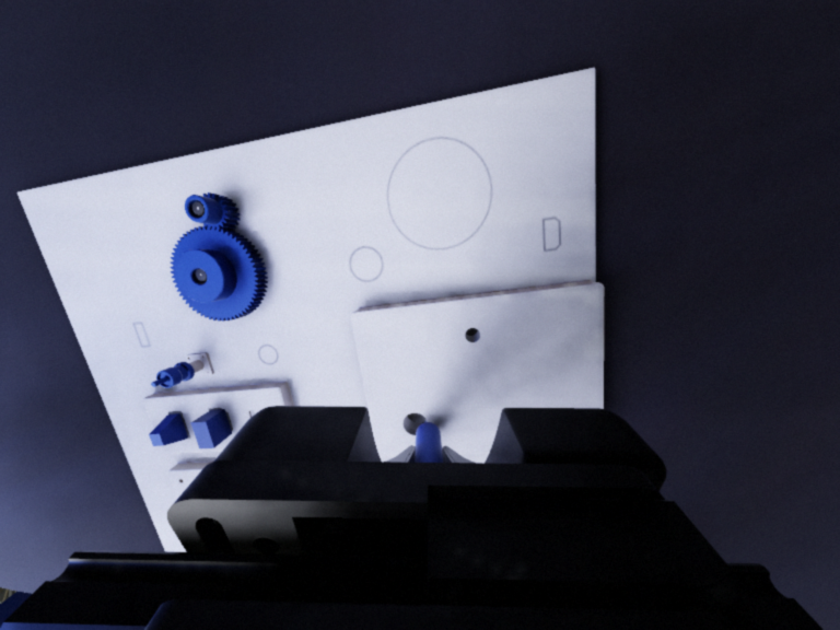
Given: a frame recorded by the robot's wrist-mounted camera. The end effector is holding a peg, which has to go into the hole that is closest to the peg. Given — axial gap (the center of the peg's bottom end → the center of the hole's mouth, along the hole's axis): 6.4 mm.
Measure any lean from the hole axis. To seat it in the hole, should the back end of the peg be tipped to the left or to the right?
left
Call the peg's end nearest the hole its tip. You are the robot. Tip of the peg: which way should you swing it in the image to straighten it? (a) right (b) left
a
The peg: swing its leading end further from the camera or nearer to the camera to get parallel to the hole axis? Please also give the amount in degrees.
10° nearer
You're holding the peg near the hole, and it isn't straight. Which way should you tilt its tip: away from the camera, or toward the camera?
toward
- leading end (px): (428, 433)
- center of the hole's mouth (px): (415, 424)
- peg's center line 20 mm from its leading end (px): (428, 451)
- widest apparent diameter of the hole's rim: 25 px
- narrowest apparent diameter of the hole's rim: 22 px
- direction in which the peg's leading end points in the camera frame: [0.02, -0.05, 1.00]
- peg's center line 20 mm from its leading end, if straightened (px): (425, 456)
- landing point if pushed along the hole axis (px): (428, 427)
